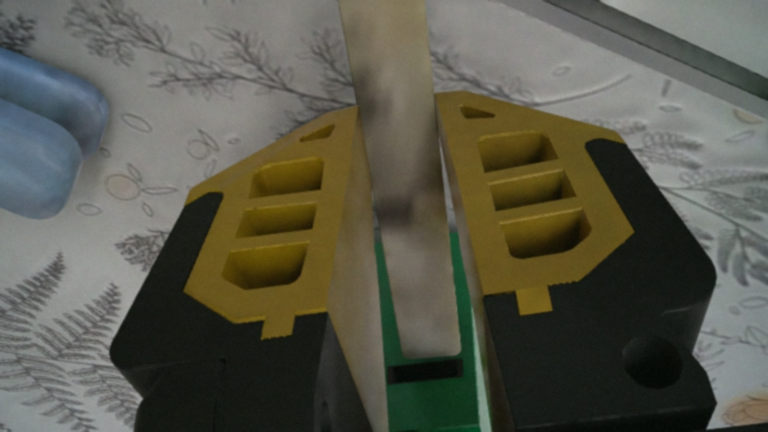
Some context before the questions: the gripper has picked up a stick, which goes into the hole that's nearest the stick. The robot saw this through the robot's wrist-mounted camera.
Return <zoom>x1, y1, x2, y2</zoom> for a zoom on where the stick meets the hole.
<zoom>350, 212, 570, 432</zoom>
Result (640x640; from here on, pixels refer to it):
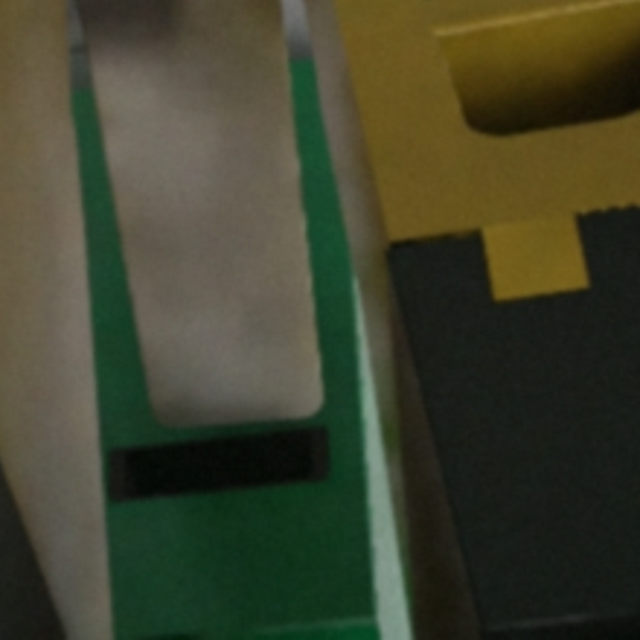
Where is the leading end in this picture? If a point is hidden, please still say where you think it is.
x=238, y=410
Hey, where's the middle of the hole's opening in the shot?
x=217, y=464
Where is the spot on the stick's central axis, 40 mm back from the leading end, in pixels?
x=187, y=55
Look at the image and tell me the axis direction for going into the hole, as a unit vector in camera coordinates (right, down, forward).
[0.21, 0.73, 0.65]
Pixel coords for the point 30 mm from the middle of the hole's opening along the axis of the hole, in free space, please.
x=146, y=216
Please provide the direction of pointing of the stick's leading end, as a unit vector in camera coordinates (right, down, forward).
[0.13, 0.73, 0.67]
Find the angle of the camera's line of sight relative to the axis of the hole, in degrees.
38 degrees
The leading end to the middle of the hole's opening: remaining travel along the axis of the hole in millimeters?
3.6 mm
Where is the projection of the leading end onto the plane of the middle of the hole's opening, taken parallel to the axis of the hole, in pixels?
x=245, y=437
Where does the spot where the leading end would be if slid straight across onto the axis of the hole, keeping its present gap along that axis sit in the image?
x=210, y=437
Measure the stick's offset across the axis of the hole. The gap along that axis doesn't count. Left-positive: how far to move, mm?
2.8 mm
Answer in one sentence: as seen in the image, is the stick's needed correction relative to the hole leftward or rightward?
Its needed correction is leftward.
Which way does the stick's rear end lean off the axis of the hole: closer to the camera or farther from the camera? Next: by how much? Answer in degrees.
closer, 1 degree
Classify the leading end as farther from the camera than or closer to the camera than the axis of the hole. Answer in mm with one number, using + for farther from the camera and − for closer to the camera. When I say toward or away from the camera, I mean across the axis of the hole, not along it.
+1.9
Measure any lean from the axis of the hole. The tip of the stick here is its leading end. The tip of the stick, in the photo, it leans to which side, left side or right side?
left
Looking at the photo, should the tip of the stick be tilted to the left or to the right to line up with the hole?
To the right.
